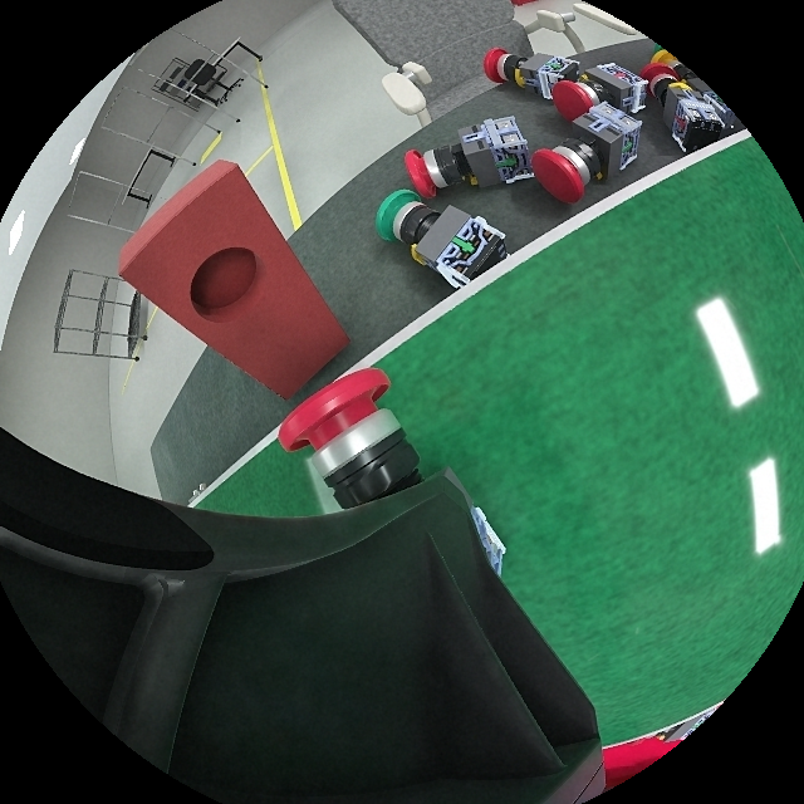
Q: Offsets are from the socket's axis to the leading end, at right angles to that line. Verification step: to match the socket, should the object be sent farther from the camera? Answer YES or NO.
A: NO

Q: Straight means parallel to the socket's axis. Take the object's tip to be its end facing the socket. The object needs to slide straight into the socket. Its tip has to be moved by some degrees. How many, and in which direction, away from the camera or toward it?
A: 19 degrees, away from the camera.

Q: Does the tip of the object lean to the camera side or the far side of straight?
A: It leans to the camera side, by 19°.

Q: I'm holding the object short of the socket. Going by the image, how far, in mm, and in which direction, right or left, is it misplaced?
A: 3.3 mm, right
